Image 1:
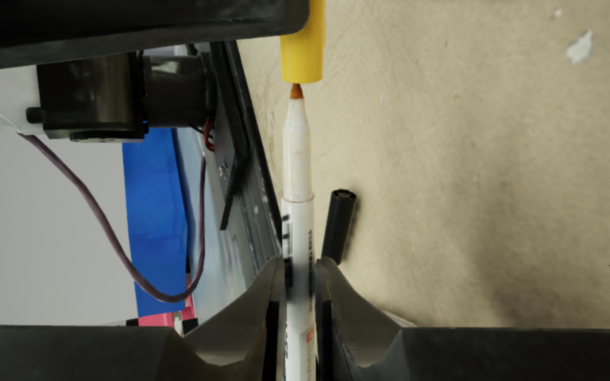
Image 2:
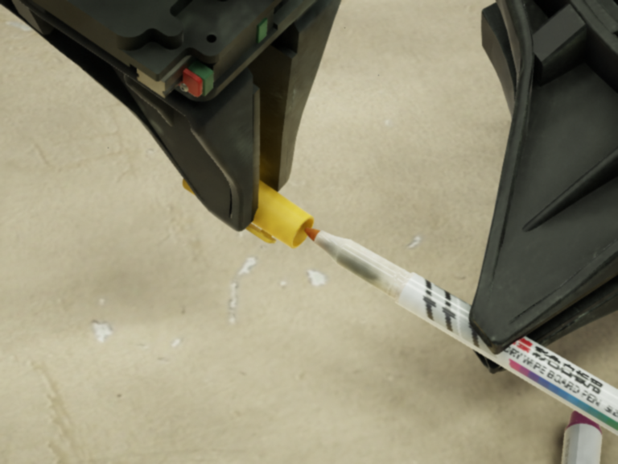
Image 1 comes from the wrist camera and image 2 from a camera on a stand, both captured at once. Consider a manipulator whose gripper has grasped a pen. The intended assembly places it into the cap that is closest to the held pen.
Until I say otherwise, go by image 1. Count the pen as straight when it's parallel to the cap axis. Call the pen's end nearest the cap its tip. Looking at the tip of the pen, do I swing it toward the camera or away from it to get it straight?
Toward
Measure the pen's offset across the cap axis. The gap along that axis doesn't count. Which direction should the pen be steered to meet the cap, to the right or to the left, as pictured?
It should be steered to the right.
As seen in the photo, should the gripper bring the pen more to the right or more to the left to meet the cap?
It should bring it more to the right.
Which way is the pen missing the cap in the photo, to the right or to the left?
It's missing it to the left.
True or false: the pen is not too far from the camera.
True
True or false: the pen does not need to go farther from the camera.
False
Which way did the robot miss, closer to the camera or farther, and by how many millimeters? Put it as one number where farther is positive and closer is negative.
-0.7 mm
